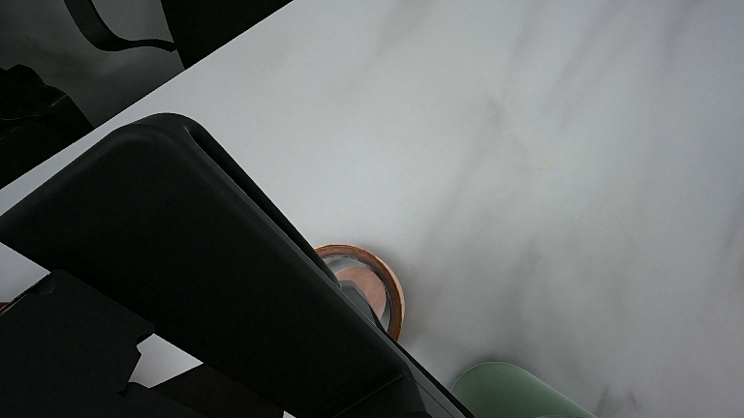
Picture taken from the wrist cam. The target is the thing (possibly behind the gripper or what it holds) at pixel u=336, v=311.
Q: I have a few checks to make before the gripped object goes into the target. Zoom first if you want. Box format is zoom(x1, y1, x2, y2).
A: zoom(230, 118, 530, 418)
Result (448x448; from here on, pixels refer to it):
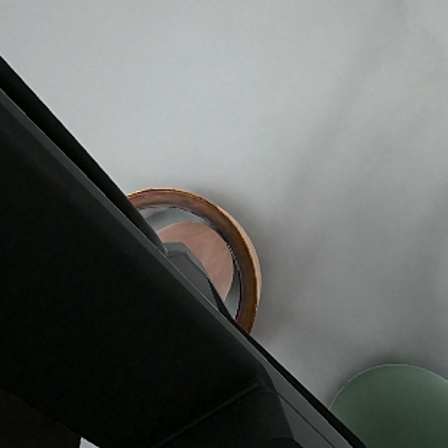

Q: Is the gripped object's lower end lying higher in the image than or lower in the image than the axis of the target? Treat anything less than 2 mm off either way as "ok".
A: higher

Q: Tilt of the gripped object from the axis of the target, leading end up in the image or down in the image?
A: up

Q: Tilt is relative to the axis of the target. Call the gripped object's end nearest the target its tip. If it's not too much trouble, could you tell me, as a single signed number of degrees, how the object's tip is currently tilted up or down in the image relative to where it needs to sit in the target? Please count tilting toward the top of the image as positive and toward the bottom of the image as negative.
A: +7°

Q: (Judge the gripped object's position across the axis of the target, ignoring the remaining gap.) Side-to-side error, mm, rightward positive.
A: 14 mm

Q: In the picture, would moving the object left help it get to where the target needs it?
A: Yes

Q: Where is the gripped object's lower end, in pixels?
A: [187, 267]

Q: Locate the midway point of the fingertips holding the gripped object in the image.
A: [125, 293]

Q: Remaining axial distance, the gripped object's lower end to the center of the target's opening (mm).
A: Can't tell exactly when looking along the axis: probably 0 to 11 mm. A look from the side would help.

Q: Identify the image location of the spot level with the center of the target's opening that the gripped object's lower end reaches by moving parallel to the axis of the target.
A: [189, 267]

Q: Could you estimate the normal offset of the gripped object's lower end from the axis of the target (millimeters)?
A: 17
